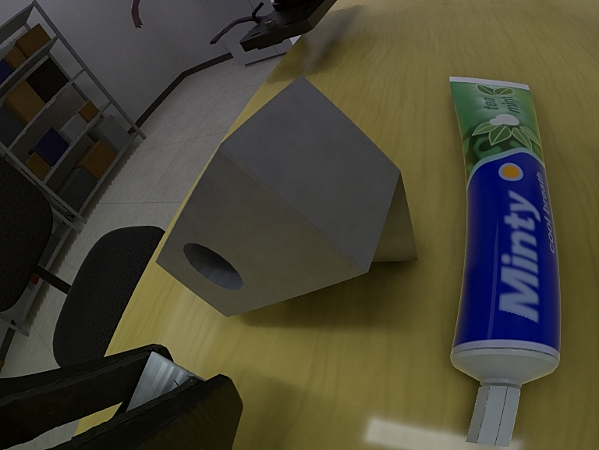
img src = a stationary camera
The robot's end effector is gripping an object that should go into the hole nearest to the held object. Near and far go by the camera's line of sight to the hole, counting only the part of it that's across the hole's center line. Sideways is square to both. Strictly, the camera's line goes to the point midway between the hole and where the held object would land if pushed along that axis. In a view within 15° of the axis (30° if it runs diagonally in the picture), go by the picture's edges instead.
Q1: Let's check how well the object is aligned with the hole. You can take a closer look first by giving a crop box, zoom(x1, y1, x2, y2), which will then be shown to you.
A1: zoom(90, 180, 360, 450)
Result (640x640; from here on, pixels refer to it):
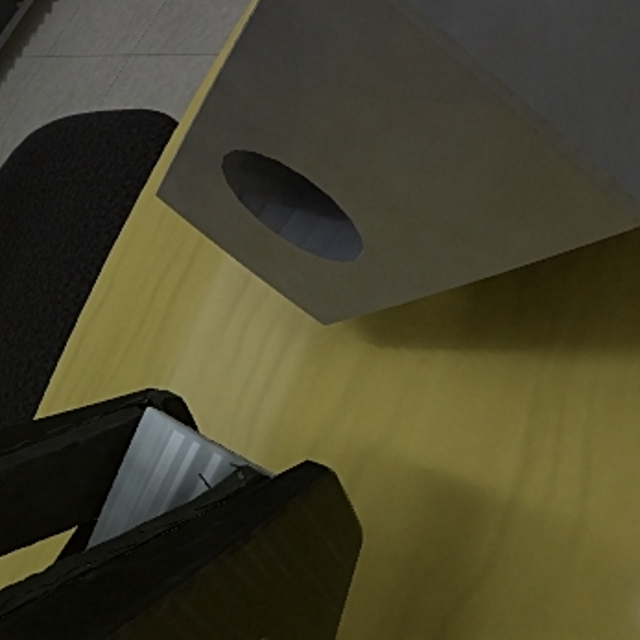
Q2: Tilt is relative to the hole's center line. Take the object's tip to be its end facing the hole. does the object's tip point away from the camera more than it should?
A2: no
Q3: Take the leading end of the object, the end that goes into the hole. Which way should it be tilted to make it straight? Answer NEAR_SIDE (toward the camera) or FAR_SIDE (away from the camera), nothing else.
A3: FAR_SIDE
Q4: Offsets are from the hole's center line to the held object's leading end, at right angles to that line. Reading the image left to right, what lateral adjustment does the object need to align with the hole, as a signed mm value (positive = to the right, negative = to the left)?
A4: -8.4 mm
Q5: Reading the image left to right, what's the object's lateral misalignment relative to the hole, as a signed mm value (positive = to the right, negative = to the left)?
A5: +8.4 mm
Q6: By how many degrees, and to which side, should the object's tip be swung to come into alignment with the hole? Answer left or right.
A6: 4 degrees, right
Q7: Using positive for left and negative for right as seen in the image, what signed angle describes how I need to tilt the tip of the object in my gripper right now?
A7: -4°
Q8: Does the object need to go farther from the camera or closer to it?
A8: Farther from the camera, by 9.3 mm.
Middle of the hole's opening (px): (290, 209)
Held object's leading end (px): (227, 448)
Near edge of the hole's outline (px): (306, 177)
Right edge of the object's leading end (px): (306, 489)
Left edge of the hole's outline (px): (221, 160)
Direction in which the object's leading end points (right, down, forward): [0.37, -0.75, 0.55]
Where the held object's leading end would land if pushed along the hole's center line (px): (366, 224)
